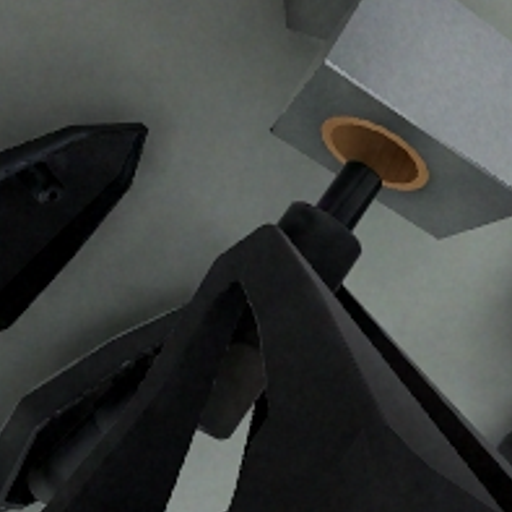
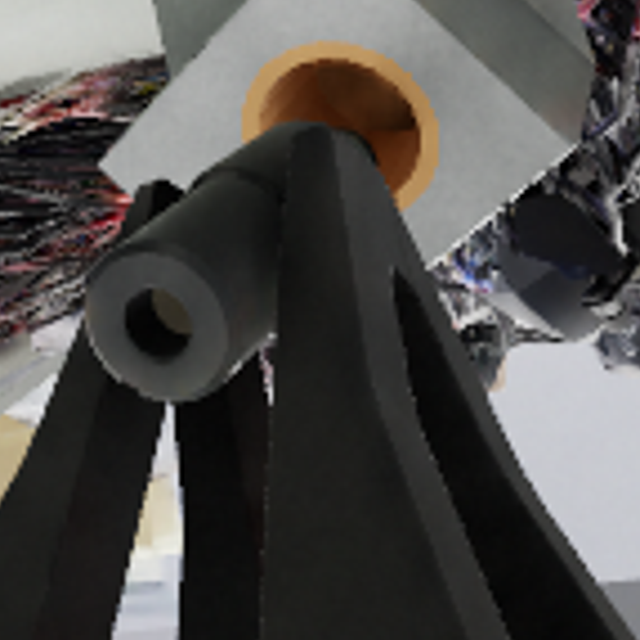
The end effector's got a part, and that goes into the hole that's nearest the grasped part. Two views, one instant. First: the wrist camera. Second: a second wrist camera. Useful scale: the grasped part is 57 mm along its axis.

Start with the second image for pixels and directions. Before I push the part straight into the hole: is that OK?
Not yet. Swing the part's rear end 2.1° to the right and 8.8° toward the bottom of the picture, pivoting on its leading end. Shift the part 2.3 mm to the left. Then slide it straight in.
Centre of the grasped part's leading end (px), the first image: [365, 171]
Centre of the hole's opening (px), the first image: [374, 155]
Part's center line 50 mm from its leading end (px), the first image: [217, 385]
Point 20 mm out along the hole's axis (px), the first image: [333, 233]
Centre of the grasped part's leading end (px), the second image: [343, 162]
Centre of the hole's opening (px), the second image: [337, 134]
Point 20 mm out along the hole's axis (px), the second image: [293, 198]
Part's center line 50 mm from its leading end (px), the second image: [188, 297]
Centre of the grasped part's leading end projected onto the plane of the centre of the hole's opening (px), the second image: [354, 145]
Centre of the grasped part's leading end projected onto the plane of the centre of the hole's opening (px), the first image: [376, 150]
